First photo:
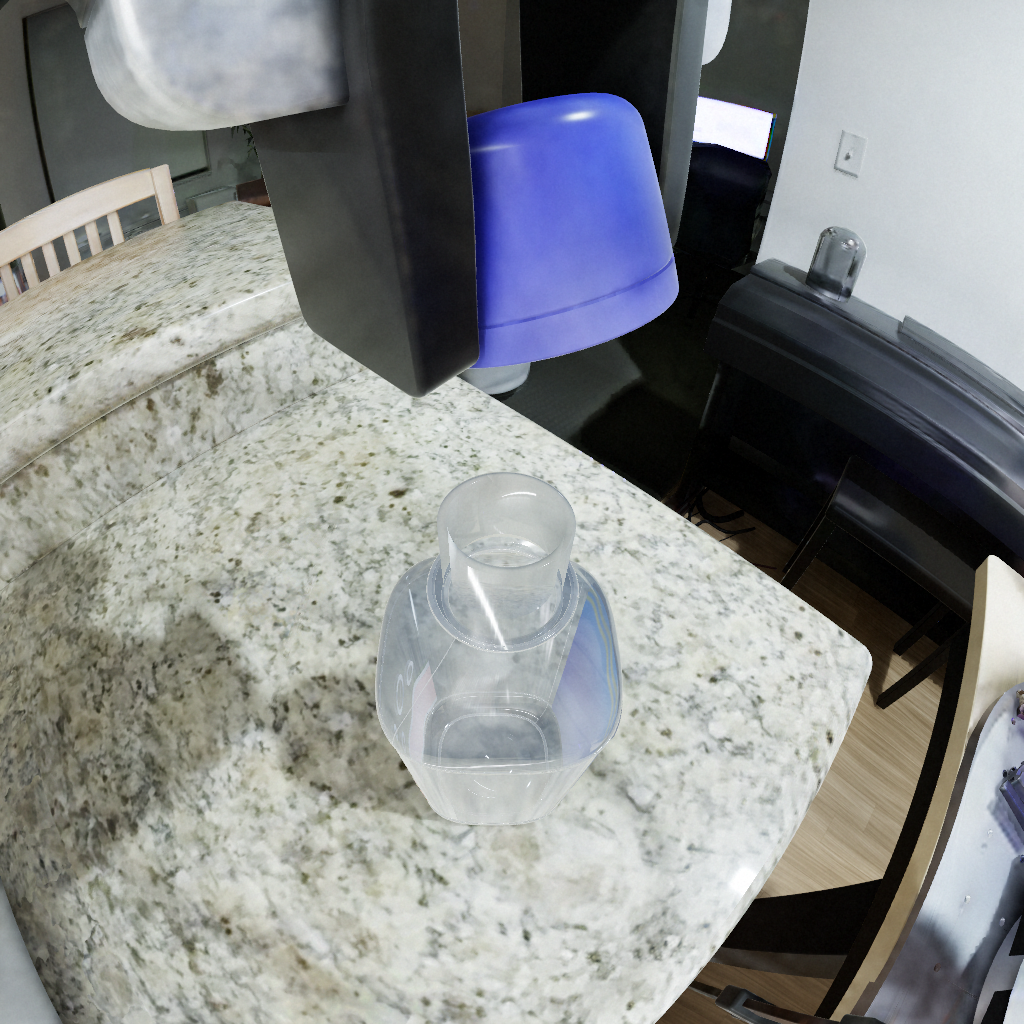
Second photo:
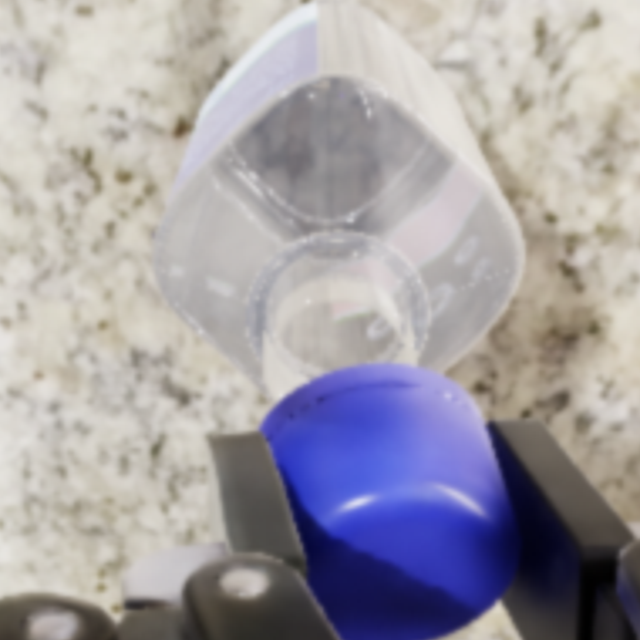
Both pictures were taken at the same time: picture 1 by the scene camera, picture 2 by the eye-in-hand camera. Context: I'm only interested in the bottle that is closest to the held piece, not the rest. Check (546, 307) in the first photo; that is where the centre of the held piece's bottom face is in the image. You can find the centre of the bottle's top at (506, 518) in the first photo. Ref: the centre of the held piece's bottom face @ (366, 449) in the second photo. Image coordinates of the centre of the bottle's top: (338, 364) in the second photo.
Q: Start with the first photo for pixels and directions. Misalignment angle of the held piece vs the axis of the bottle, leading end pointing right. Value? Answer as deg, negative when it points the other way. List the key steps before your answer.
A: Leading end at (546, 307)
20 mm back along its center line: (495, 140)
If it were straight, that would be at (561, 135)
The difference has a component of 65.5 px left
At about 9.98 px/mm, that's 65.5 / 9.98 = 6.6 mm
Its rear end leans asin(6.6 / 20) = 19° that way, so its leading end points right
So: 19
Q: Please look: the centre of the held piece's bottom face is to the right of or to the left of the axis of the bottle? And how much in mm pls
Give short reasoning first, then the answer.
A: Leading end at (546, 307), bottle at (506, 518)
Gap along the axis ≈ 43.6 mm
Pushed straight on, it lands at (523, 547)
Its miss has a component of 18.5 px right
Scale that way ≈ 5.68 px/mm
Offset = 18.5 / 5.68 = 3.3 mm
So: Right, 3.3 mm
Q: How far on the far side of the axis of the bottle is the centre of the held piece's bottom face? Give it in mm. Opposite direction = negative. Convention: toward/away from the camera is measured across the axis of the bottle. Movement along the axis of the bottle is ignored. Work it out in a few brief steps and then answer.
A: The first photo: leading end at (546, 307), bottle at (506, 518)
The second photo: leading end at (366, 449), bottle at (338, 364)
Let g be the gap along the axis, d the offset away from the first photo's camera, and s the offset to the right in the first photo
s ≈ 3.3 mm
In the first photo it looks 24.4 mm out along the axis: 0.67 g + 0.74 d - 0.02 s = 24.4
In the second photo it looks 3.1 mm across the axis (right is positive): -0.8 d - 0.61 s = 3.1
Solving: g = 43.6 mm, d = -6.4 mm
So: -6.4
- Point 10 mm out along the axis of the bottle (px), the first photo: (509, 478)
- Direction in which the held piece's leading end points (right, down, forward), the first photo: [0.28, 0.73, 0.63]
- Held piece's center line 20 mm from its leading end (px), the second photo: (396, 568)
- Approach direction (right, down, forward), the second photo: [0.14, -0.37, 0.92]
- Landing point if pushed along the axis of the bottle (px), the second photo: (356, 327)
